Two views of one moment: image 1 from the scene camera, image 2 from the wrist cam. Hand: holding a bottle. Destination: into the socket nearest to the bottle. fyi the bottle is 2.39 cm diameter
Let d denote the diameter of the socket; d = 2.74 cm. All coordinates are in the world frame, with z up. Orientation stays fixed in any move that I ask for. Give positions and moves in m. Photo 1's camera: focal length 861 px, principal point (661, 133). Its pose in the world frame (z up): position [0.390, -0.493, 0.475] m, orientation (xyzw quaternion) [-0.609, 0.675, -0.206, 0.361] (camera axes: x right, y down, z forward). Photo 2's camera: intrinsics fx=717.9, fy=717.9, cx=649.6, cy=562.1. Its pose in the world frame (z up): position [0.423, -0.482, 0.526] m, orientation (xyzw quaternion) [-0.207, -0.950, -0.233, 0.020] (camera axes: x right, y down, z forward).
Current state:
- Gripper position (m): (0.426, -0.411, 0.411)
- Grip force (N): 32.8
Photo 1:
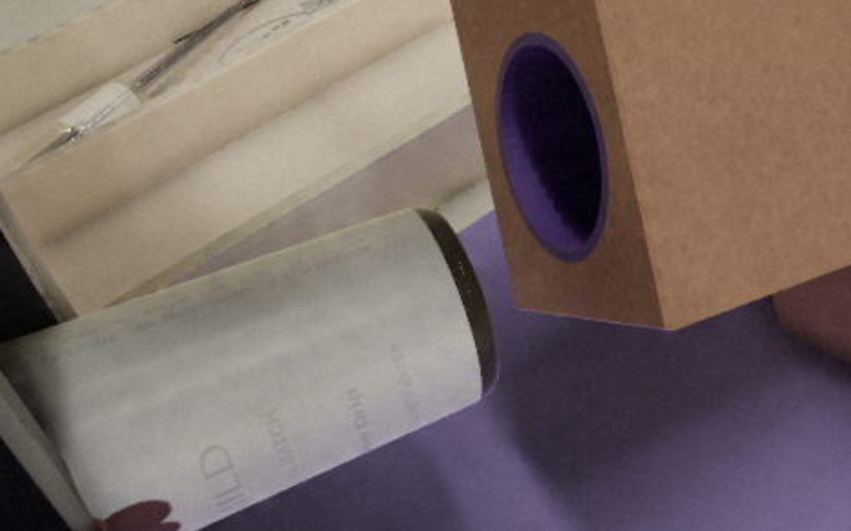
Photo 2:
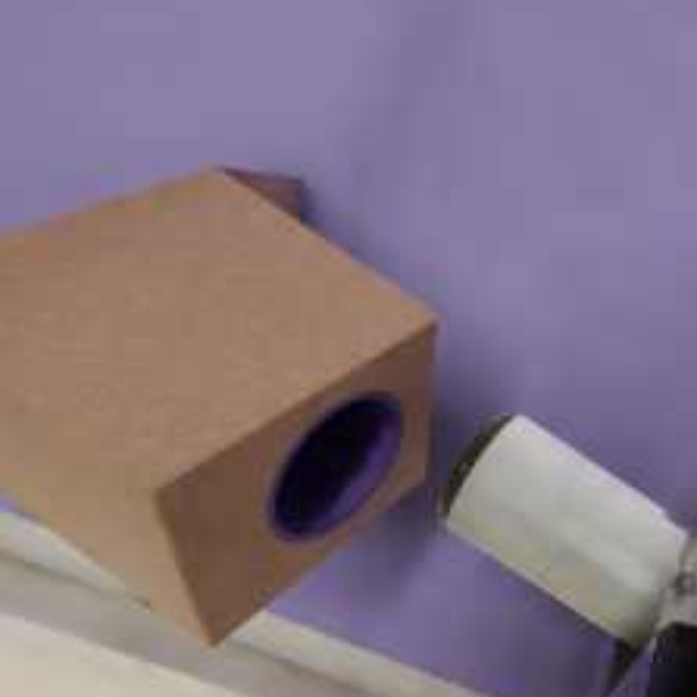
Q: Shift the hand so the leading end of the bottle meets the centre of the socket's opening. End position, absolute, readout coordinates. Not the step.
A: (0.445, -0.421, 0.415)

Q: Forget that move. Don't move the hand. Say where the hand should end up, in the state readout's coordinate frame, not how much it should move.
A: (0.426, -0.411, 0.411)
